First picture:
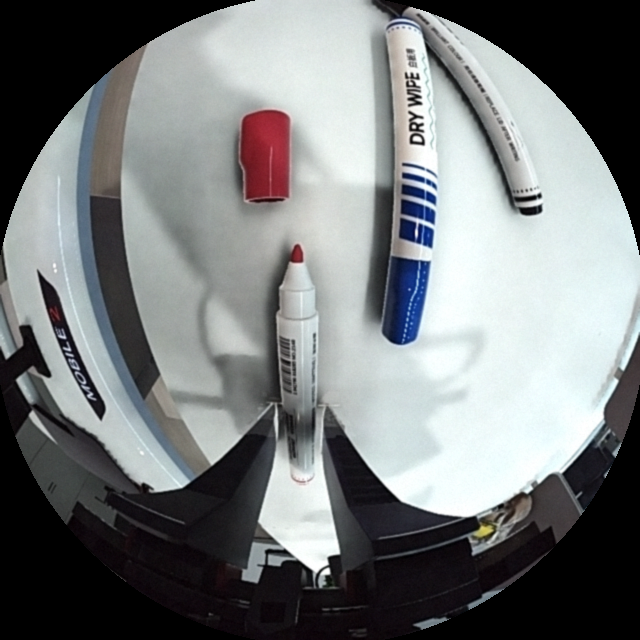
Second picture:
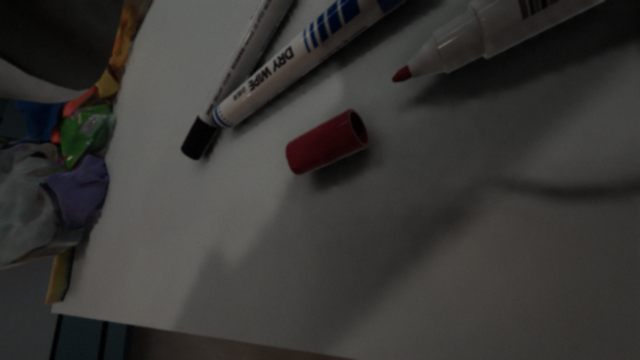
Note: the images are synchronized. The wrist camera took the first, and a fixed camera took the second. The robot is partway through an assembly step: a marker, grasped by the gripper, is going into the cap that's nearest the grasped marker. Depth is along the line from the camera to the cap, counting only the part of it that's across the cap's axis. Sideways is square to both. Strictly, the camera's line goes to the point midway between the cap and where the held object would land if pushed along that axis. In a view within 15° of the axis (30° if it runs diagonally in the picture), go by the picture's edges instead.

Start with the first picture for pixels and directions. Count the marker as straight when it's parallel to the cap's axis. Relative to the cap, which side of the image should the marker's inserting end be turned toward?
Left

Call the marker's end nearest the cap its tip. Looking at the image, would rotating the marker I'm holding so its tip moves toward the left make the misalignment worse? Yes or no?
No

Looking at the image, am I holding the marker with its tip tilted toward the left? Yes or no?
No

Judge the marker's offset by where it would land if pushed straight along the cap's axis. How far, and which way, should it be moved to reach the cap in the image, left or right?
10 mm left

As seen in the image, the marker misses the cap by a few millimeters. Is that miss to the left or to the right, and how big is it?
To the right, 10 mm

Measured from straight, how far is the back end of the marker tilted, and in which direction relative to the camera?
2°, toward the camera

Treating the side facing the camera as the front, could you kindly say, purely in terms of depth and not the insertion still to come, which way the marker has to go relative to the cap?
Toward the back

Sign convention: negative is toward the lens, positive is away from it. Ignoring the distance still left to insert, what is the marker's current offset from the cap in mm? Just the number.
-3
